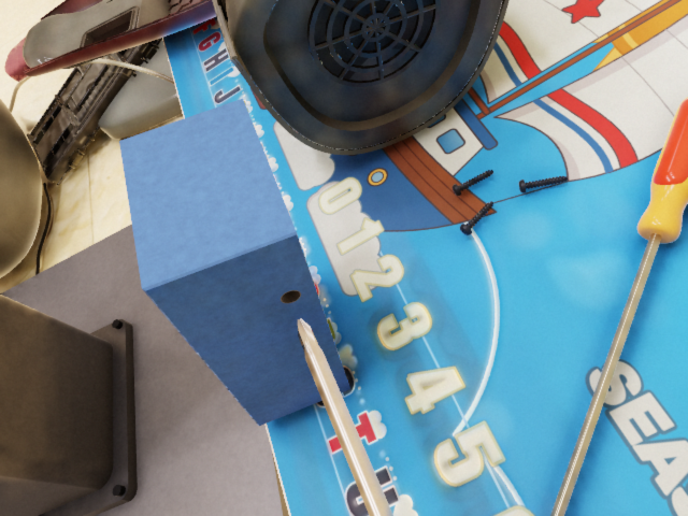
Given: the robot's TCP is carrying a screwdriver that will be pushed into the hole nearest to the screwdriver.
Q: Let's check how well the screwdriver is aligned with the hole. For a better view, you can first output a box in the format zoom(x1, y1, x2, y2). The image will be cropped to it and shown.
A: zoom(210, 220, 390, 400)
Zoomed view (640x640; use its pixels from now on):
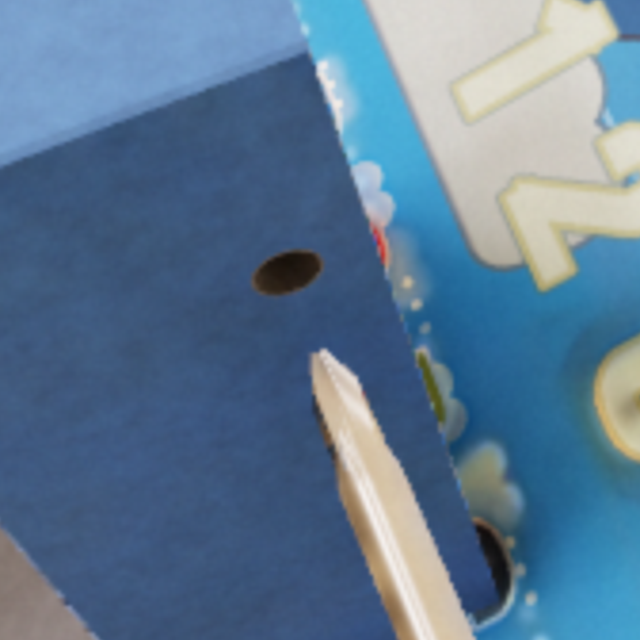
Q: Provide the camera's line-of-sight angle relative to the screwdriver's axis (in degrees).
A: 64
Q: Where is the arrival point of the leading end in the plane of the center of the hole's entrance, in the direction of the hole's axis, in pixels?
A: (278, 242)
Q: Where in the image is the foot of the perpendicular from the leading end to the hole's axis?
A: (326, 383)
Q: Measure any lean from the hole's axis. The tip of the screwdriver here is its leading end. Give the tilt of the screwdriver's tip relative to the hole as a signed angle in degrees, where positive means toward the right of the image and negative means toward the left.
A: -3°
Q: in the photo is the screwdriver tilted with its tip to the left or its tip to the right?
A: left
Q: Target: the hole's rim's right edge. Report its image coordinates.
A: (320, 260)
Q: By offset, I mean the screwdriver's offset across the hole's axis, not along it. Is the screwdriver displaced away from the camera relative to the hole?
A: No
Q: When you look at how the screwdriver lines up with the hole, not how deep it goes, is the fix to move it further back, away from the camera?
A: Yes
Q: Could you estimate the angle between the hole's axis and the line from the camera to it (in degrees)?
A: 56
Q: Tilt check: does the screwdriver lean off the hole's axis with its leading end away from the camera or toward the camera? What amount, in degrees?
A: 5 deg toward
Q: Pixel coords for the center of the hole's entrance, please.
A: (287, 273)
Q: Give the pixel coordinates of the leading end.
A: (317, 354)
